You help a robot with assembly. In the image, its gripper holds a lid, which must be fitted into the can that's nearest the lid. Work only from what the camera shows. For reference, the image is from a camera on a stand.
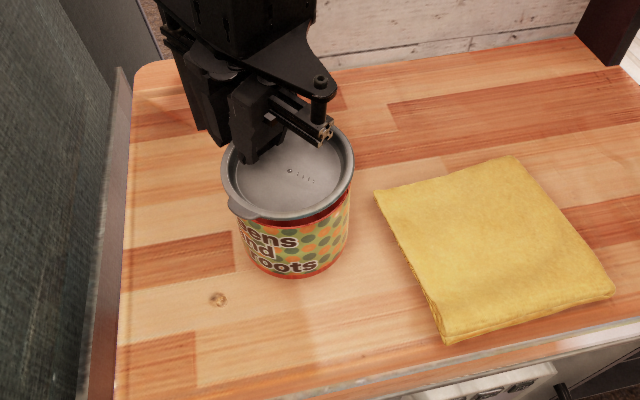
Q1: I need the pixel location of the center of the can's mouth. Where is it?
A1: x=289, y=176
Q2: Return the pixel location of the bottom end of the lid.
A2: x=288, y=169
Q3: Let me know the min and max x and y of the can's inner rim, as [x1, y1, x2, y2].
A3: [229, 133, 349, 227]
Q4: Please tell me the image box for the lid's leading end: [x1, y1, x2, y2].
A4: [233, 128, 344, 216]
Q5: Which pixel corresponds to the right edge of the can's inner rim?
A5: x=348, y=170
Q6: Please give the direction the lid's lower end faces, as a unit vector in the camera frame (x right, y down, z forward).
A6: [0.06, 0.56, 0.83]
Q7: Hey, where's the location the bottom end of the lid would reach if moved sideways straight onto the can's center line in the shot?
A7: x=288, y=169
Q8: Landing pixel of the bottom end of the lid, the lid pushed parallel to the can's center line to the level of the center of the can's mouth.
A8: x=289, y=176
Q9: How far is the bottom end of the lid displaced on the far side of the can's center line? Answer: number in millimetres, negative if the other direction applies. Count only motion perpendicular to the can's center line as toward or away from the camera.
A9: 0.1
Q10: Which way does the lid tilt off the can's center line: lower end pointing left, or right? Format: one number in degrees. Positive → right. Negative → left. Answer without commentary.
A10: 3
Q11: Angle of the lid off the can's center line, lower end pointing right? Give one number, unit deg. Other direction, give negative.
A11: 3
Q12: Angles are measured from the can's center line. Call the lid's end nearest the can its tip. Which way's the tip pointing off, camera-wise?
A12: Away from the camera.
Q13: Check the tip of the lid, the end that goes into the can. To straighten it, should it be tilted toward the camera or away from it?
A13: Toward the camera
